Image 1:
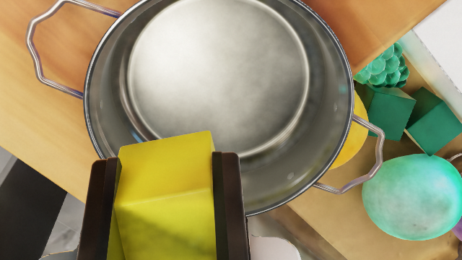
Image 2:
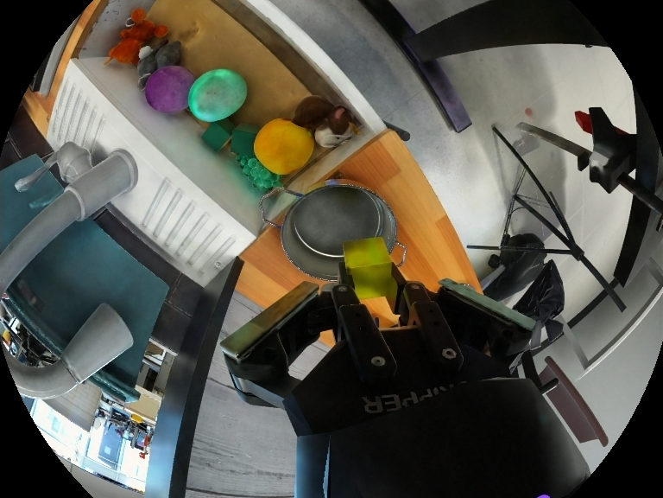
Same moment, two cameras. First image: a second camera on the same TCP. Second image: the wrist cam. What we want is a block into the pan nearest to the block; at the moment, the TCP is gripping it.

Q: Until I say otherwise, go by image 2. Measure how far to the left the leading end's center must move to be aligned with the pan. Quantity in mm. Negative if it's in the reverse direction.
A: +15.9
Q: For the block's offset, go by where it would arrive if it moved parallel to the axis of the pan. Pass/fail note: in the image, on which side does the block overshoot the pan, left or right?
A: Right
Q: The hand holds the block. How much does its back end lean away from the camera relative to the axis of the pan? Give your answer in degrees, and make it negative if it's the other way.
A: -1
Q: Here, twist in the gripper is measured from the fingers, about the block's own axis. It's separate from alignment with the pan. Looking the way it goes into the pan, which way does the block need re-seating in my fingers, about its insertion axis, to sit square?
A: Clockwise
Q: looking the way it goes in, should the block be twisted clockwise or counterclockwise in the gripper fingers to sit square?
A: clockwise
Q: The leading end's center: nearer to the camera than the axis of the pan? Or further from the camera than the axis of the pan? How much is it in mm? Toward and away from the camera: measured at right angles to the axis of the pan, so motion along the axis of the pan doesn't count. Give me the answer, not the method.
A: 2.5 mm nearer
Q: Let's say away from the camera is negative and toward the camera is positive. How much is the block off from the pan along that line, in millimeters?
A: +2.5 mm
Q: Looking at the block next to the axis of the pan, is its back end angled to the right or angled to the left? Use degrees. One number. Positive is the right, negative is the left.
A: +1
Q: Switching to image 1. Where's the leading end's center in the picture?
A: (177, 177)
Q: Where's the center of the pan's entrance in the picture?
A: (220, 116)
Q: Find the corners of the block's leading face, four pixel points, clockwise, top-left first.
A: (119, 145), (210, 128), (229, 206), (147, 220)
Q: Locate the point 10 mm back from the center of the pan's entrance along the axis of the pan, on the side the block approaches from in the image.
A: (221, 129)
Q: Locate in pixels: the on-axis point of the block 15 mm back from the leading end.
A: (174, 207)
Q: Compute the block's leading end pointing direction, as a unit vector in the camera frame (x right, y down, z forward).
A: [-0.04, -0.51, 0.86]
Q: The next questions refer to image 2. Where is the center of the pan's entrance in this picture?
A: (339, 239)
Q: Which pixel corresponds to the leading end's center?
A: (363, 255)
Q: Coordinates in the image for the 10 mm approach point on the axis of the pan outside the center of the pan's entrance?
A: (340, 246)
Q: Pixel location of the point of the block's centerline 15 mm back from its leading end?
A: (366, 269)
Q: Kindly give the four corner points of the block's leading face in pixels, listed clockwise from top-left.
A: (342, 241), (382, 236), (382, 268), (346, 273)
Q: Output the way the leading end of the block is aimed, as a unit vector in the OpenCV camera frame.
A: [-0.05, -0.59, 0.81]
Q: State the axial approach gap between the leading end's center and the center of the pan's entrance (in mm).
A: 29.3
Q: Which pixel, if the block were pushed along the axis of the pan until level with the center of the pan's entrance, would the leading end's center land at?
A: (358, 233)
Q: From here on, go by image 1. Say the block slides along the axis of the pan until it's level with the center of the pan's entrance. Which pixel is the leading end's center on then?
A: (181, 131)
